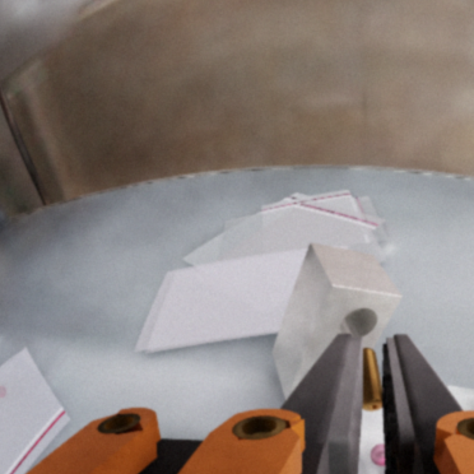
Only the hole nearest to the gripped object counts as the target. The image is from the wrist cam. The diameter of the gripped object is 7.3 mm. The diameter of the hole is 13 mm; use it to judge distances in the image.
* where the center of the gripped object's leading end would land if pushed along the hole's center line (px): (354, 333)

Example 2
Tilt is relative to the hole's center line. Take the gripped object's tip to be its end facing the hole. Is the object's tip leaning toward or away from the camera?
It's leaning toward the camera.

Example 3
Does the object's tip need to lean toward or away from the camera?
It needs to lean away from the camera.
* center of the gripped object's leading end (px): (364, 353)
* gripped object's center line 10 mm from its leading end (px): (368, 379)

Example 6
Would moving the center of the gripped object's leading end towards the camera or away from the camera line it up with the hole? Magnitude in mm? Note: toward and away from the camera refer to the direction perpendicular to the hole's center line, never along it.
3 mm towards

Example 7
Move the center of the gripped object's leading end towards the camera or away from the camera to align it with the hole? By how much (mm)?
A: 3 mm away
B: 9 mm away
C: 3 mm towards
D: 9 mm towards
C
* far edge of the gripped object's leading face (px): (367, 358)
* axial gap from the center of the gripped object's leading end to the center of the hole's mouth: 10 mm
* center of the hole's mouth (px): (359, 323)

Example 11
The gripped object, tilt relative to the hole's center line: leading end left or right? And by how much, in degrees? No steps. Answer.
13.9° right

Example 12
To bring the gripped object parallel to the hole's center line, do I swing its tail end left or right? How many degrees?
13.9° right
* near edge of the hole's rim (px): (352, 310)
